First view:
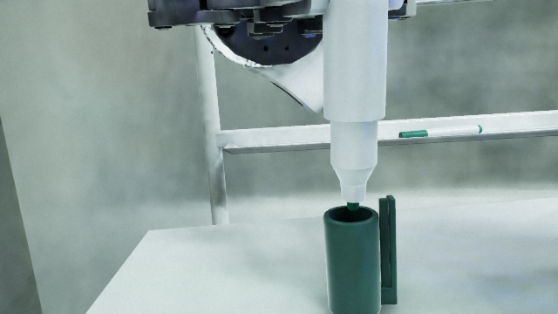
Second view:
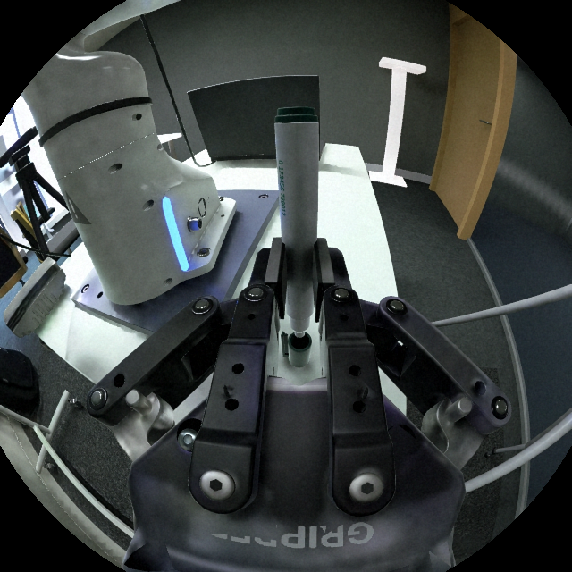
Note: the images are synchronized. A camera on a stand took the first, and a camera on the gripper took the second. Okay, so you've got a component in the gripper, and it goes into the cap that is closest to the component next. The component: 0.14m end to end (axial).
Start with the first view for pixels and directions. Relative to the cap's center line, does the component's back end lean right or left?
right

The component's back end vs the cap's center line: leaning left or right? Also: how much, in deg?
right, 2 deg

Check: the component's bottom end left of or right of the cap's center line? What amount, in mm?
right, 0.9 mm

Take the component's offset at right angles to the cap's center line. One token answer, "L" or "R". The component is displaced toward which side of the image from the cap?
R

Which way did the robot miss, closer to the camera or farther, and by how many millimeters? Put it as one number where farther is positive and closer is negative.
-1.8 mm

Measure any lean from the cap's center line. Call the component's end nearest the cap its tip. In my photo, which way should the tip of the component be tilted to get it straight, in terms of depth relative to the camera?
Toward the camera

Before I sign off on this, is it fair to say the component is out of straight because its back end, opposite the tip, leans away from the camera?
No
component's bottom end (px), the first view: (353,210)
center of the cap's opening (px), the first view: (350,214)
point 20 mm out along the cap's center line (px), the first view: (348,153)
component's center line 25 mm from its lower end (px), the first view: (353,132)
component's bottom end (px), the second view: (299,336)
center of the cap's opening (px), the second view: (299,340)
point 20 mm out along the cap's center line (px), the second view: (300,326)
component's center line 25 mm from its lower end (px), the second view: (299,314)
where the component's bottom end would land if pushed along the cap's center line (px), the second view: (299,338)
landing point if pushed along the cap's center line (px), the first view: (353,216)
